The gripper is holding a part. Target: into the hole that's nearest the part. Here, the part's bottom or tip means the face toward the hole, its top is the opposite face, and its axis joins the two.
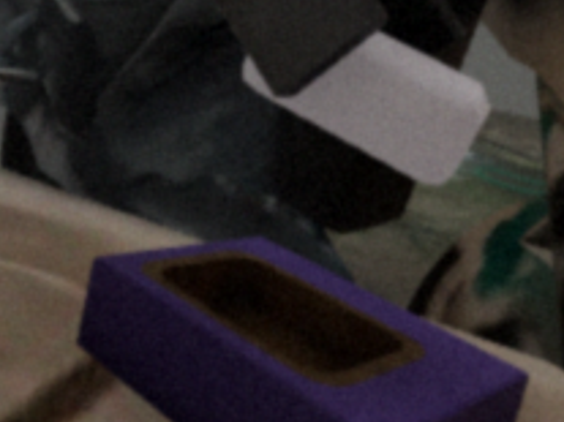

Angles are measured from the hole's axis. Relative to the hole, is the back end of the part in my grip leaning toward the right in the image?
Yes
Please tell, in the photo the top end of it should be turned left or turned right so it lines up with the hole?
left
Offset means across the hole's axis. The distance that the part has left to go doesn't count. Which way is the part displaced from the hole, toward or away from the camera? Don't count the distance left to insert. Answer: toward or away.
away
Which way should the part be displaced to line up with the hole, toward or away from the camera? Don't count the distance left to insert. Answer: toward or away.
toward
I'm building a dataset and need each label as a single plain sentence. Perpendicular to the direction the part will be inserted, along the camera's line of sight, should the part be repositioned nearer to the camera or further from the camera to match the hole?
It should be repositioned nearer to the camera.
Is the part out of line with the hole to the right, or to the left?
right
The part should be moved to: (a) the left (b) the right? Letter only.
a
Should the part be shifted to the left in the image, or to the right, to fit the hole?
It should be shifted to the left.
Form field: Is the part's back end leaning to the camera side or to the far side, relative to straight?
The back end leans 7° to the camera side.
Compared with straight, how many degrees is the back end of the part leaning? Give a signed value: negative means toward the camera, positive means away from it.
-7°
